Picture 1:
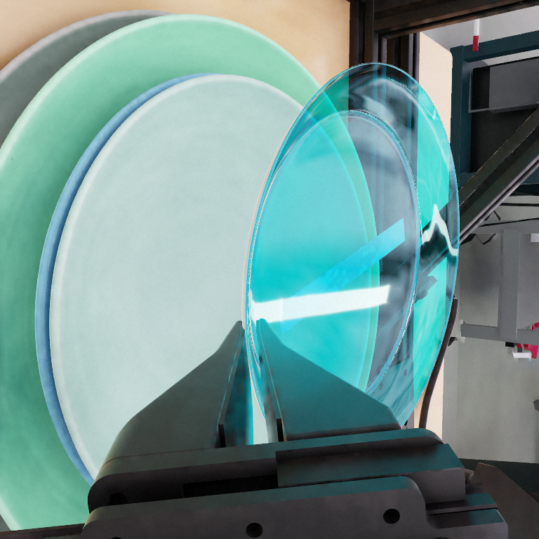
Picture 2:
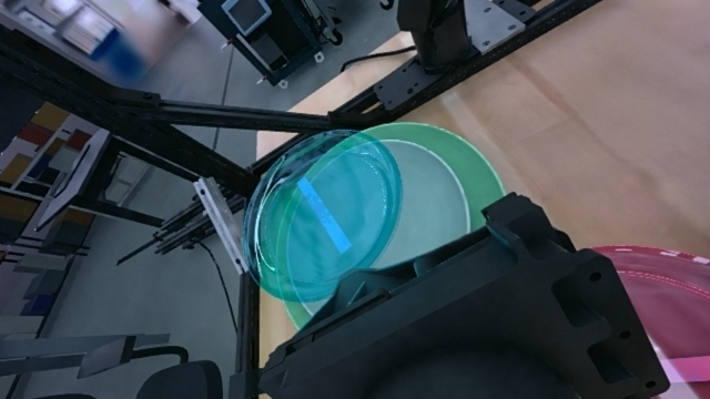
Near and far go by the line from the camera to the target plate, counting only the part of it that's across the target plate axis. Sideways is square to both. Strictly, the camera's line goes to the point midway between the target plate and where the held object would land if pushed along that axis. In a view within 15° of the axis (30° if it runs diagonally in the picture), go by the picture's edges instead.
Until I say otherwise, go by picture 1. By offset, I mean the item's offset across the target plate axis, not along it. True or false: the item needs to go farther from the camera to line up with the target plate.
False

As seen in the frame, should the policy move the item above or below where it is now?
Below

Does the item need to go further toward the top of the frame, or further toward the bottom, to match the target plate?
Further toward the bottom

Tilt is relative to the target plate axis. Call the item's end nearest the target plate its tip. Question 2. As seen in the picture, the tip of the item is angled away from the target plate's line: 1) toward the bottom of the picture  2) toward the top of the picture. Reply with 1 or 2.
2

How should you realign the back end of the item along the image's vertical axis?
Tilt it up
